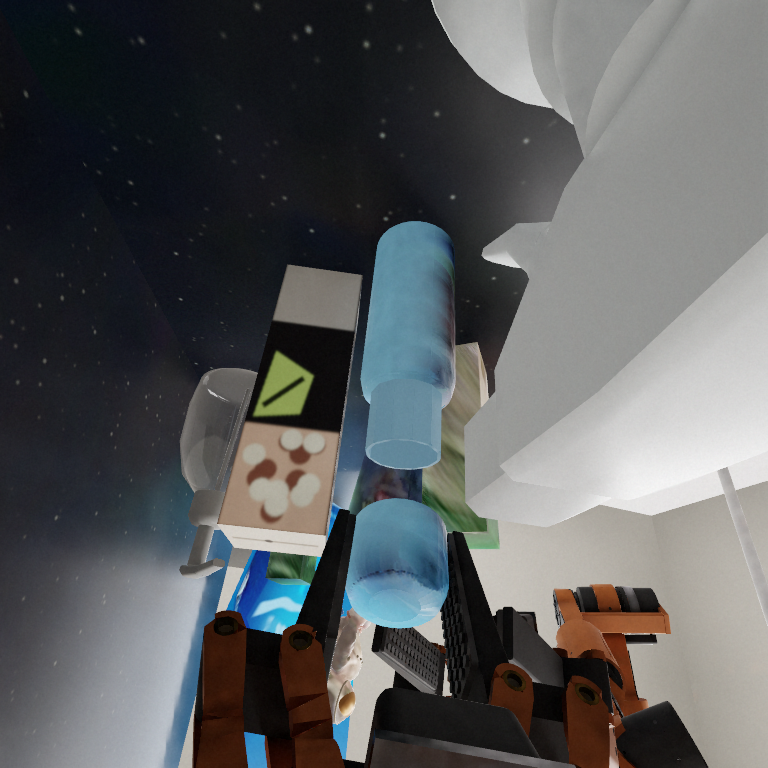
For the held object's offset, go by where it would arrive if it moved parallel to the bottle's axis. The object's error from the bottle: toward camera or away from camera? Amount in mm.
Away from camera, 9 mm.
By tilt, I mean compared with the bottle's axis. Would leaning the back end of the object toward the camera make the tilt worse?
Yes
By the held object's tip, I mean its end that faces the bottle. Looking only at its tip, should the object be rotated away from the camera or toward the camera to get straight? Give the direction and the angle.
Toward the camera, 28°
